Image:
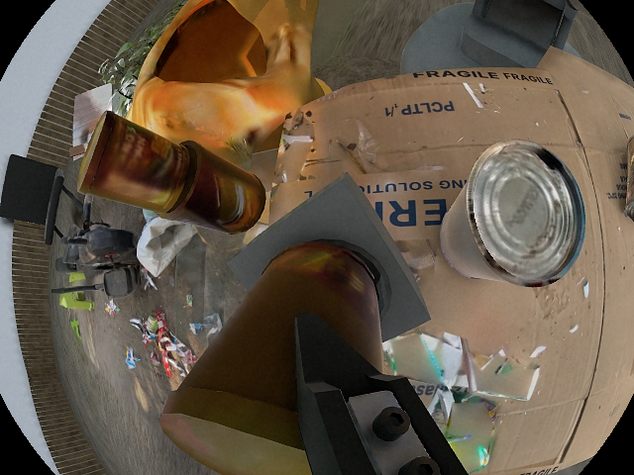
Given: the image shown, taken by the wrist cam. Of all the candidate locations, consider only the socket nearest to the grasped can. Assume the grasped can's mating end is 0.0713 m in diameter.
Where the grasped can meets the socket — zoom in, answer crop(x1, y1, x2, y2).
crop(110, 105, 480, 475)
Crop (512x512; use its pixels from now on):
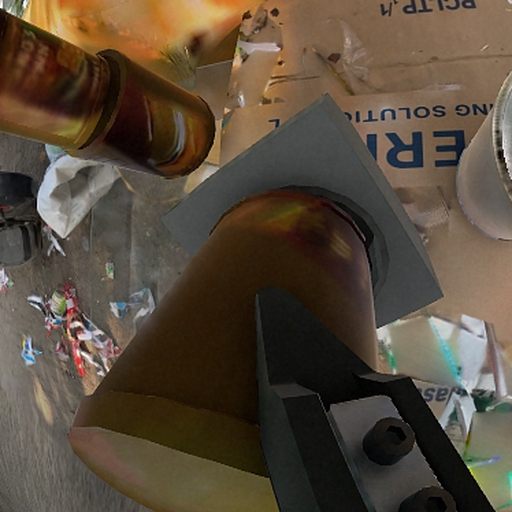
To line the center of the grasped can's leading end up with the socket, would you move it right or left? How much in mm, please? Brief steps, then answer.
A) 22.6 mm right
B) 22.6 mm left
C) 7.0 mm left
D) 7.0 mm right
Leading end at (289,262), socket at (304,264)
Gap along the axis ≈ 10.6 mm
Pushed straight in, it lands at (292,250)
Its miss has a component of 15.0 px left
Scale that way ≈ 2.13 px/mm
Offset = 15.0 / 2.13 = 7.0 mm
Answer: D
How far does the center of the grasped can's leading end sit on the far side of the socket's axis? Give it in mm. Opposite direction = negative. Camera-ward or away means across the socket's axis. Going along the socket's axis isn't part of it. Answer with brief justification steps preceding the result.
Leading end at (289,262), socket at (304,264)
Gap along the axis ≈ 10.6 mm
Pushed straight in, it lands at (292,250)
Its miss has a component of 10.6 px to the near side
Scale that way ≈ 1.78 px/mm
Offset = 10.6 / 1.78 = 6.0 mm
Answer: -6.0
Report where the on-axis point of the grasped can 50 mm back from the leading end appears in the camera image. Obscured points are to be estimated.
(266,344)
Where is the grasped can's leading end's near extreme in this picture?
(305,188)
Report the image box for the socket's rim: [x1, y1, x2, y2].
[231, 194, 380, 319]
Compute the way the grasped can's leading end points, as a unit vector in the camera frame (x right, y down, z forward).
[0.15, -0.32, 0.94]
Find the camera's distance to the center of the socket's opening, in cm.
16.1 cm
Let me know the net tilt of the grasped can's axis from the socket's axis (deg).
1 deg
